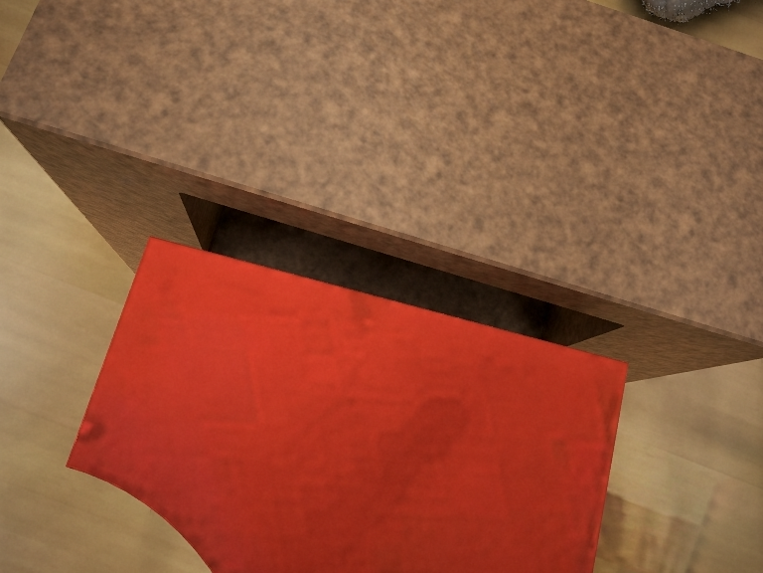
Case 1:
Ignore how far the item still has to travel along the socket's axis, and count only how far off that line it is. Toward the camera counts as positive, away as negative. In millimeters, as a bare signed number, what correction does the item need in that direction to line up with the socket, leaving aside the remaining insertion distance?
-8.4

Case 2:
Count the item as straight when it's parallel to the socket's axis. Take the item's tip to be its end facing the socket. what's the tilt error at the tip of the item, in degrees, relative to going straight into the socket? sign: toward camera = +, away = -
+2°

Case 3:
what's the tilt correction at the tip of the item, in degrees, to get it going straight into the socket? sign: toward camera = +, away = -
-2°

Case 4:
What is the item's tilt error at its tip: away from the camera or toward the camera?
The tip is off by 2° toward the camera.
